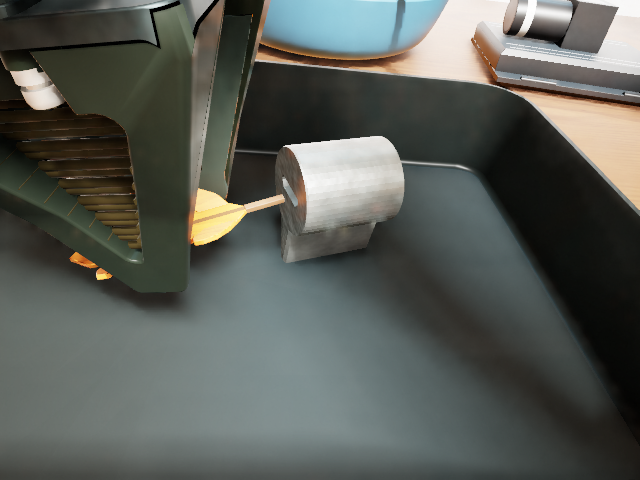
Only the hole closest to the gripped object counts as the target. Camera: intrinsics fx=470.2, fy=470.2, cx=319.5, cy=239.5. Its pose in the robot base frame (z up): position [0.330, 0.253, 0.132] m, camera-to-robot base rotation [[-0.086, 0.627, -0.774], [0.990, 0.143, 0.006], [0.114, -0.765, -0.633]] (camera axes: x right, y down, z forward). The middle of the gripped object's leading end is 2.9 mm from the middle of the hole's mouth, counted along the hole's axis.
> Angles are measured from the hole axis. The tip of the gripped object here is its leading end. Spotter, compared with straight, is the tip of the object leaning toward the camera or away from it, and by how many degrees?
Toward the camera, 5°
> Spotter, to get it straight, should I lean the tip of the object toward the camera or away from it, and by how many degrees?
Away from the camera, 5°
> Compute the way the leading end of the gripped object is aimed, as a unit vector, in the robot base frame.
[-0.48, 0.87, 0.15]
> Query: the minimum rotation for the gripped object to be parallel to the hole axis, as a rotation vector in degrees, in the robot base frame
[-8, -4, -1]
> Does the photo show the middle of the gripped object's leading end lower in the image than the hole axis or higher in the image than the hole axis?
lower
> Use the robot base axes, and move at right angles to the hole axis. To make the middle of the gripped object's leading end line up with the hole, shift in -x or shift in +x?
-x
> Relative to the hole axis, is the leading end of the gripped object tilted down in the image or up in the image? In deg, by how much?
7° up
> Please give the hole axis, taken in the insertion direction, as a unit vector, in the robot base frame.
[-0.47, 0.88, 0.00]
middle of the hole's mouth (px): (289, 191)
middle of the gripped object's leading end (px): (283, 198)
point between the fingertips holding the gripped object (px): (187, 234)
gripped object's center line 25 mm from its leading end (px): (206, 220)
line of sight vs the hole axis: 71°
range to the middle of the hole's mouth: 15.4 cm
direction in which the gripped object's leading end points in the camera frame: [0.91, -0.29, 0.28]
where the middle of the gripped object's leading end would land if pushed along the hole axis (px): (292, 196)
